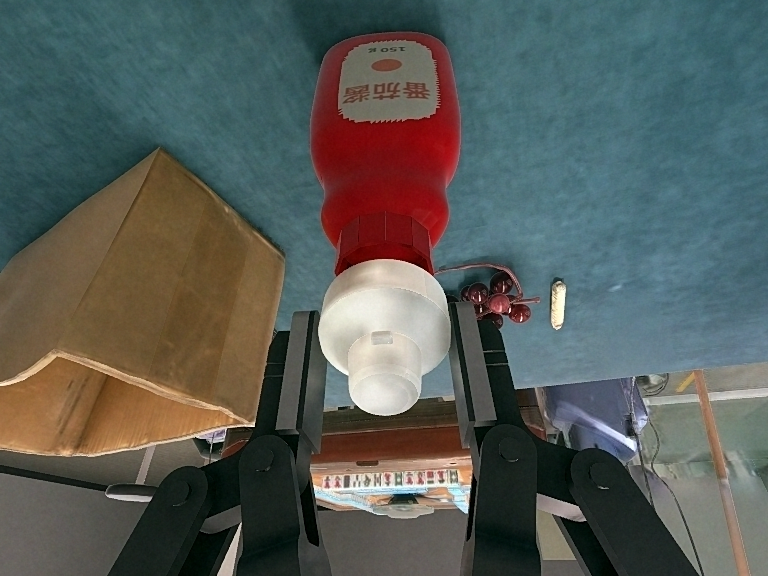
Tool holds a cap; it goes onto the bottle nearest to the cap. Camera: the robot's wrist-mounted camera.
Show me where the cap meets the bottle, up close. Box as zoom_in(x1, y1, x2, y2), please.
zoom_in(220, 160, 550, 490)
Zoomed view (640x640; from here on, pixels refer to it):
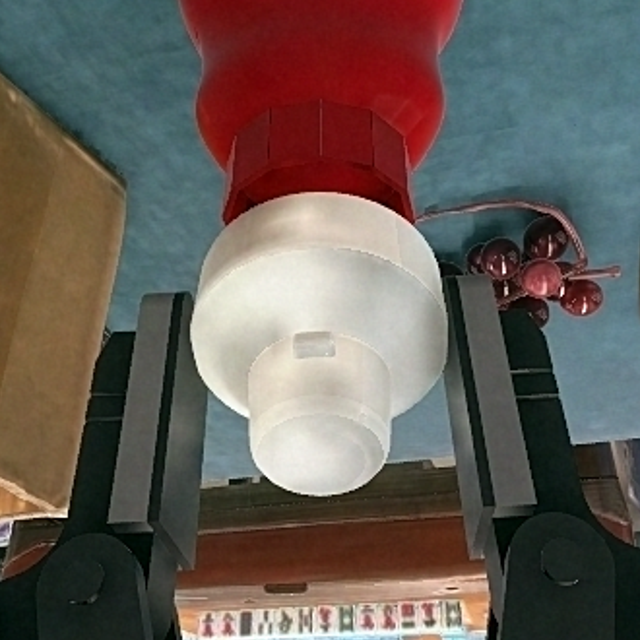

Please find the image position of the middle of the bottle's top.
(318, 220)

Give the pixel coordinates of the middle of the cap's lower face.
(320, 291)

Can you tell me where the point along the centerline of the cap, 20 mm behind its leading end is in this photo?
(320, 374)

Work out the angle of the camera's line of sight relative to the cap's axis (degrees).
40

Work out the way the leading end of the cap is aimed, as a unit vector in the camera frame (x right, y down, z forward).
[0.00, -0.60, 0.80]

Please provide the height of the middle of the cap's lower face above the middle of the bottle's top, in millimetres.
15

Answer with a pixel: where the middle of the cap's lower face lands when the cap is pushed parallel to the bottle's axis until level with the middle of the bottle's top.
(320, 220)

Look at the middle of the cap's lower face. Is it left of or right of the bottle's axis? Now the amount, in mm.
0 mm

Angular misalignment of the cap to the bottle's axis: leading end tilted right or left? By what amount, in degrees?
0°

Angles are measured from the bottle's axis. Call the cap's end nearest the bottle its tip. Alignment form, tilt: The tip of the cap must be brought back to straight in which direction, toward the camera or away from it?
The tip must be brought back 18° toward the camera.

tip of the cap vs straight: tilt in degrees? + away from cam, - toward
+18°

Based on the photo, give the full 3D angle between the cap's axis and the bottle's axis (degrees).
18
